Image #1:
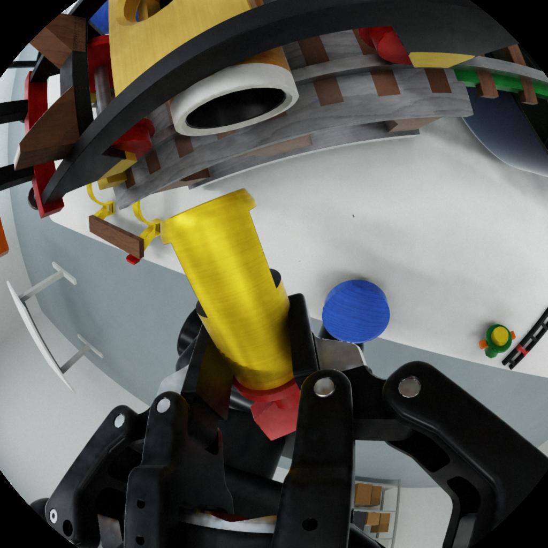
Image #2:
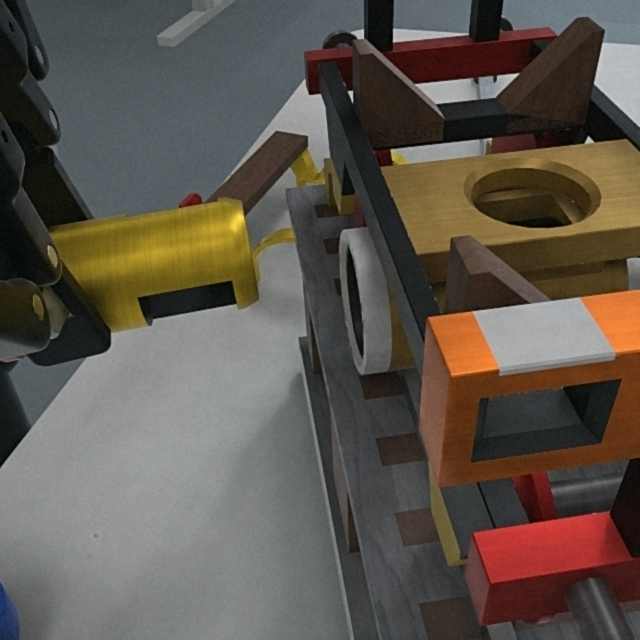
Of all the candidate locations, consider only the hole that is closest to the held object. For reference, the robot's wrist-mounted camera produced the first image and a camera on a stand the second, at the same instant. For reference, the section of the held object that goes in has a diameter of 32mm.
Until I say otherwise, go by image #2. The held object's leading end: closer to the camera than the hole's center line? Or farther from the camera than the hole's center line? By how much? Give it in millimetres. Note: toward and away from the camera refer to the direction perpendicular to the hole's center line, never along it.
Farther, 5.3 mm
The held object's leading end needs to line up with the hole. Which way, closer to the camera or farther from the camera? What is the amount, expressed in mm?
Closer, 5.3 mm
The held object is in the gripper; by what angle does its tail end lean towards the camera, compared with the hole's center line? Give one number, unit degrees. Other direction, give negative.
1
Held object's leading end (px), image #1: (201, 203)
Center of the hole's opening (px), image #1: (236, 112)
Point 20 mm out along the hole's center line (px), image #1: (253, 167)
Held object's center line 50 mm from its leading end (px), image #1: (255, 330)
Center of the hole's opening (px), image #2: (352, 301)
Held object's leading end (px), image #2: (250, 250)
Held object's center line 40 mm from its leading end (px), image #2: (109, 275)
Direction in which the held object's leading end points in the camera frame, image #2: [0.98, -0.18, 0.09]
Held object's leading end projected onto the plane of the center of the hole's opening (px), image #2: (341, 238)
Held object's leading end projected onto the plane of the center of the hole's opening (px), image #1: (178, 127)
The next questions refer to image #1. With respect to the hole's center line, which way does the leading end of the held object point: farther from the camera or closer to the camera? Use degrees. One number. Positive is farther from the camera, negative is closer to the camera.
0
